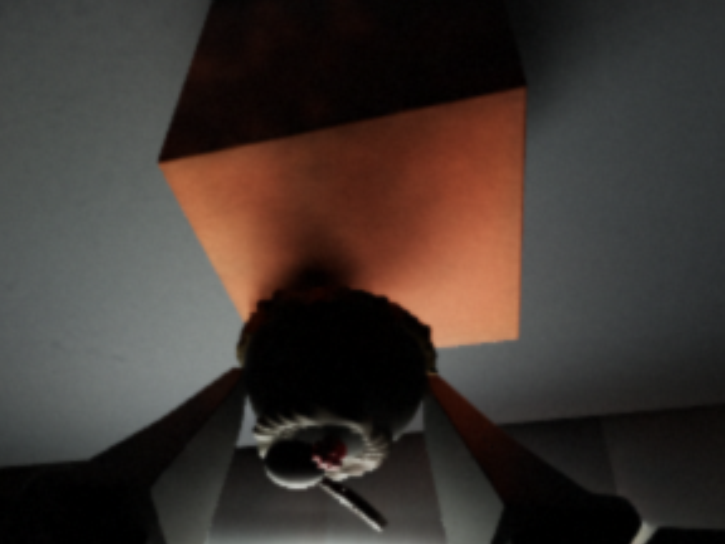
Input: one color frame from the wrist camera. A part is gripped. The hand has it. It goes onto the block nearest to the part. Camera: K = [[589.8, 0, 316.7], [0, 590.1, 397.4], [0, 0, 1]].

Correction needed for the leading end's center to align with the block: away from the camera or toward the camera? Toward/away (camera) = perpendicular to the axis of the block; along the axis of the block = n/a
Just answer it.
toward
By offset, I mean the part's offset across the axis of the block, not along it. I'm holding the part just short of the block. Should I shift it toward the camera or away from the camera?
I should shift it toward the camera.
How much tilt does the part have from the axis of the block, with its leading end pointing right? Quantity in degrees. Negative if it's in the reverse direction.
1
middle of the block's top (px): (363, 263)
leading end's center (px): (337, 354)
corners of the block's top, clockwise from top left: (153, 161), (529, 82), (520, 340), (267, 367)
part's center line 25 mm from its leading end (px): (332, 418)
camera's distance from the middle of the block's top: 20.2 cm
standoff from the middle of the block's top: 26.9 mm
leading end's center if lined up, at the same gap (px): (361, 325)
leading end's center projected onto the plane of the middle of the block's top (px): (340, 293)
